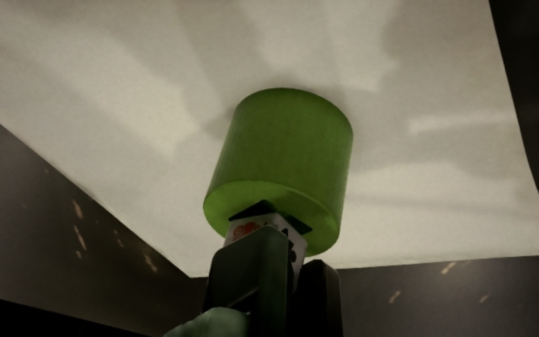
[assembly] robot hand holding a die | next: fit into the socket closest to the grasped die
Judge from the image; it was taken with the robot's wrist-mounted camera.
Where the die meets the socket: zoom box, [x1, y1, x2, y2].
[170, 150, 350, 330]
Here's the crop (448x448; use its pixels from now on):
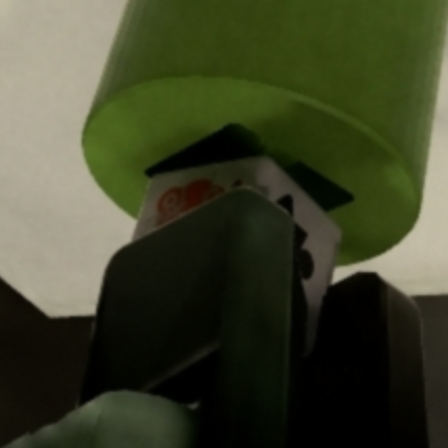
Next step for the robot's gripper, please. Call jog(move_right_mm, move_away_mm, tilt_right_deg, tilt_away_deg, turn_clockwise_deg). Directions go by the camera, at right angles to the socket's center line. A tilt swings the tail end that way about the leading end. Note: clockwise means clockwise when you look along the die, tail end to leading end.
jog(-0.4, 0.1, 1, -1, -17)
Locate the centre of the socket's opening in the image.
[247, 185]
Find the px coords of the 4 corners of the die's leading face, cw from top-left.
[147, 171], [268, 149], [347, 227], [229, 243]
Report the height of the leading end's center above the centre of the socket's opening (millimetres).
1.8 mm
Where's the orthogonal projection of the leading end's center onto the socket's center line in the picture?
[244, 199]
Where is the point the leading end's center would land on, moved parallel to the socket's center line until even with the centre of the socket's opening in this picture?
[251, 185]
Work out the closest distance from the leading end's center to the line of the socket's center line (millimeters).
0.4 mm
